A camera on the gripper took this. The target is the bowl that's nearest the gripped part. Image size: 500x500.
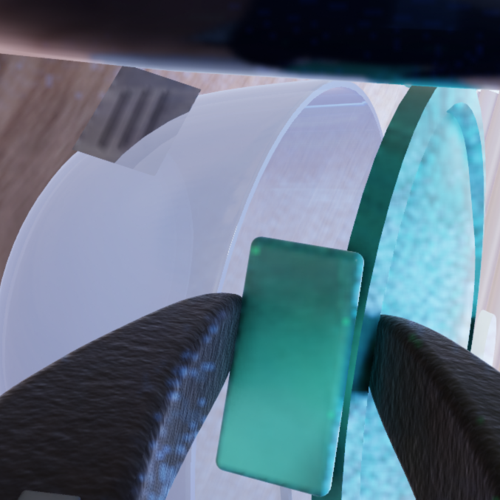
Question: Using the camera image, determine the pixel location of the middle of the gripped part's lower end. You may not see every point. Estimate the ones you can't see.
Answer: (348, 322)
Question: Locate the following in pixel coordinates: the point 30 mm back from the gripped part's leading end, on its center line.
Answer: (455, 343)
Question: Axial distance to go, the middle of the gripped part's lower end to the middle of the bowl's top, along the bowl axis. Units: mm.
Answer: 6.1 mm
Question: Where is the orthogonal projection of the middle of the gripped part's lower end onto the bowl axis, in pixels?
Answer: (340, 337)
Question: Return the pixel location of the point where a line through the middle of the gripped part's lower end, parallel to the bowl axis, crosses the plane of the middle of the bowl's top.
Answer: (328, 318)
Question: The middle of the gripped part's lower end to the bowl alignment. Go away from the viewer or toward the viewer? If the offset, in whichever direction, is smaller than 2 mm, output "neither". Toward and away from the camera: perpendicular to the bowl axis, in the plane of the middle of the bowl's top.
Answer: Toward
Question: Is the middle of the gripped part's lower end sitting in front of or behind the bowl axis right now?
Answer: Behind
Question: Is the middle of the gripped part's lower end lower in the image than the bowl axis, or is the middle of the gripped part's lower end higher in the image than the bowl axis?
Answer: Higher
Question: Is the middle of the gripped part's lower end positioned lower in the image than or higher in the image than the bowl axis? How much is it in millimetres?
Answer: Higher, 4.5 mm
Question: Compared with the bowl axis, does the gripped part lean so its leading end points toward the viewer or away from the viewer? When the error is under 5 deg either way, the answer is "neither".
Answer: neither
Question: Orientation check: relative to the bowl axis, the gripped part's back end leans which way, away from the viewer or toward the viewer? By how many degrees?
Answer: Toward, 1 deg
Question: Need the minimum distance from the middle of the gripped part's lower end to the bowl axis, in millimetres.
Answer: 7.2 mm
